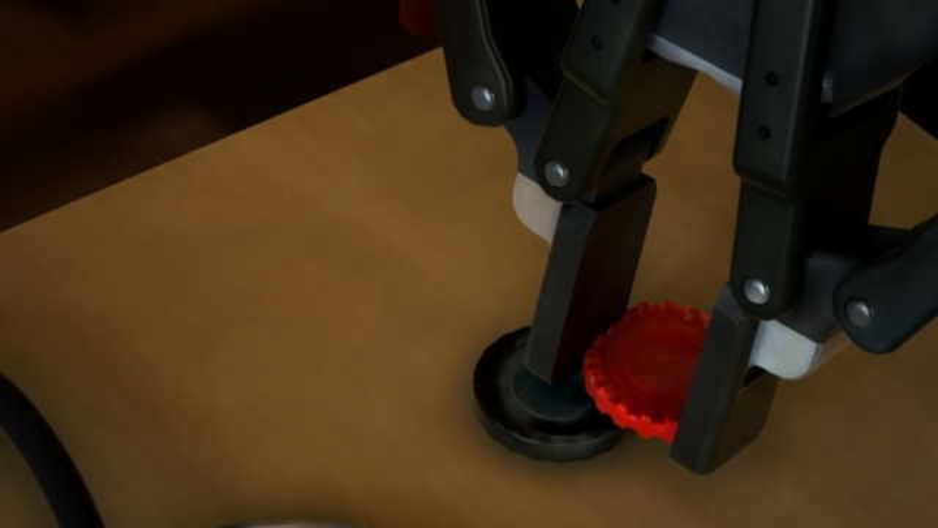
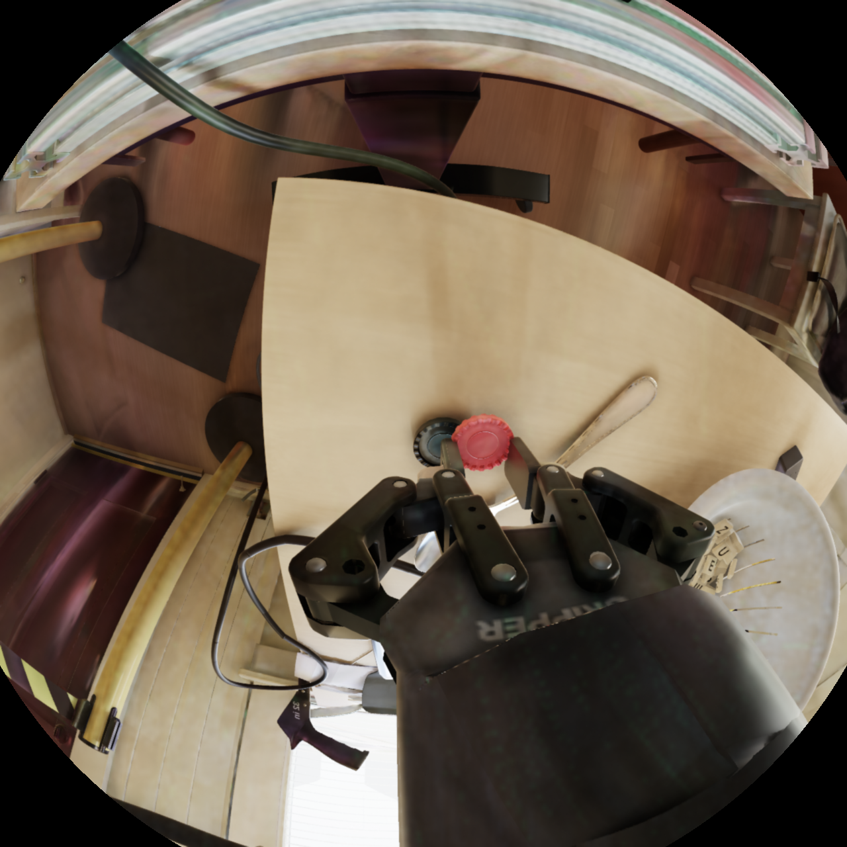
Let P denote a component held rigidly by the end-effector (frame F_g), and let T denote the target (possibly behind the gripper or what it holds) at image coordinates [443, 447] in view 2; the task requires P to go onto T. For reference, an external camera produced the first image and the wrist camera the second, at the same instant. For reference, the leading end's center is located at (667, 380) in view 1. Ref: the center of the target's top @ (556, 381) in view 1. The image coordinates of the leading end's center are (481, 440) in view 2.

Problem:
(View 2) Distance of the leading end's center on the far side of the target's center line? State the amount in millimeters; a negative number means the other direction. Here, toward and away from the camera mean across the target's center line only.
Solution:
-4
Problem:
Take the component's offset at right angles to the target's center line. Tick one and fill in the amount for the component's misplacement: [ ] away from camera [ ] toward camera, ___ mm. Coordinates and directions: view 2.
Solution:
Toward camera, 4 mm
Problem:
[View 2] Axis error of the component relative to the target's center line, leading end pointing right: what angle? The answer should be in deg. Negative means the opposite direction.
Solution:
-1
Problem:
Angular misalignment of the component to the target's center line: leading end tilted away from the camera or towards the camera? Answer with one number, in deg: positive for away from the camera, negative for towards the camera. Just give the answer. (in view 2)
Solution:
0
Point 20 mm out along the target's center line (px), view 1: (566, 307)
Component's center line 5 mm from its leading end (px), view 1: (671, 361)
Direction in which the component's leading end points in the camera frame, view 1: [-0.07, 0.72, 0.69]
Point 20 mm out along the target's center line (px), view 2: (446, 471)
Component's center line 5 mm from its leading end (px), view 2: (483, 446)
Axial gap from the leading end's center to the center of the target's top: 7 mm
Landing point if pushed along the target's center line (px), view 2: (479, 432)
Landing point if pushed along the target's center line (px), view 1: (662, 407)
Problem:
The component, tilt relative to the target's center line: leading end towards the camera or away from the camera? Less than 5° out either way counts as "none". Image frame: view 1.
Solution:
none
